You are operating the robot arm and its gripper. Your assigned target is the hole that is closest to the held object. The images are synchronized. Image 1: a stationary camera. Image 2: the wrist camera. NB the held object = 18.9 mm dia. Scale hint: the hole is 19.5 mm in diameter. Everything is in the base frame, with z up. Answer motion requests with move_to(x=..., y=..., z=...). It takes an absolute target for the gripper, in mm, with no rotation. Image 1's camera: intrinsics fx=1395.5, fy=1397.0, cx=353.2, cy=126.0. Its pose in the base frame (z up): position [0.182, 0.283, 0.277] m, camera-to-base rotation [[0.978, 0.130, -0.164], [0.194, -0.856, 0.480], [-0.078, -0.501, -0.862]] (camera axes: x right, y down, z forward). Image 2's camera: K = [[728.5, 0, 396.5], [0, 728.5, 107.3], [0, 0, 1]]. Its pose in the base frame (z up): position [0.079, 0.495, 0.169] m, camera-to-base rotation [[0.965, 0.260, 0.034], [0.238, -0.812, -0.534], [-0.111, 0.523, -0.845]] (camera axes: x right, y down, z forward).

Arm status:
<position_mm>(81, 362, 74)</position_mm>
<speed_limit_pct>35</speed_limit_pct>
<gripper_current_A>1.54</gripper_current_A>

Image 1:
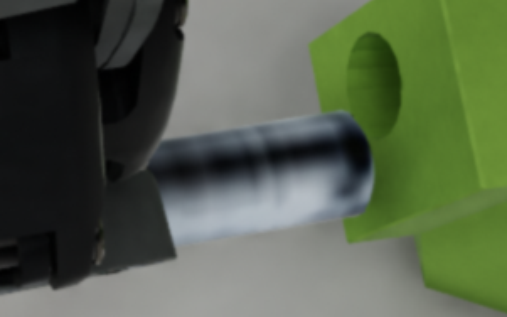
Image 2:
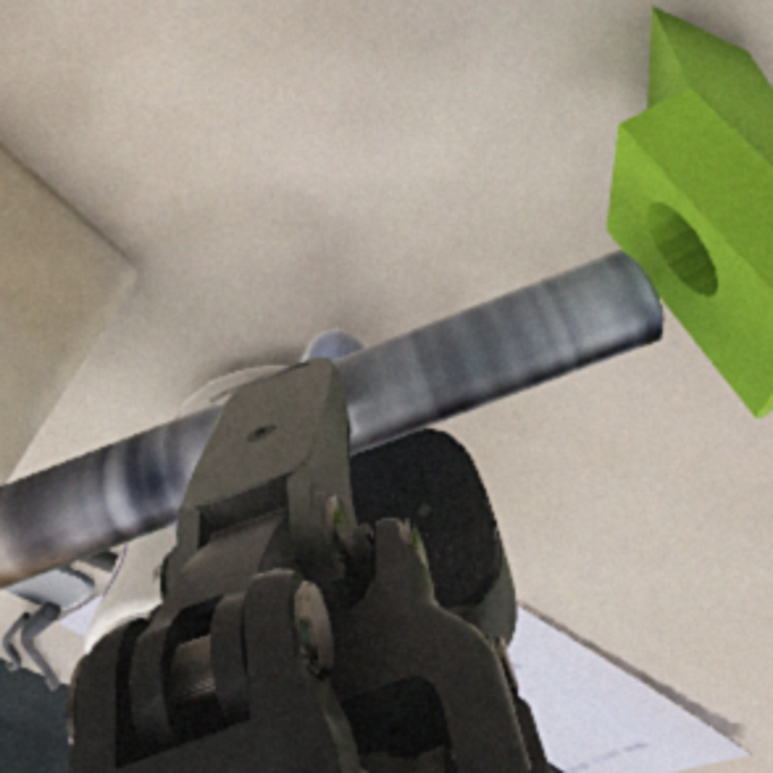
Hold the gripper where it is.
move_to(x=81, y=362, z=74)
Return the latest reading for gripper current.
1.54 A
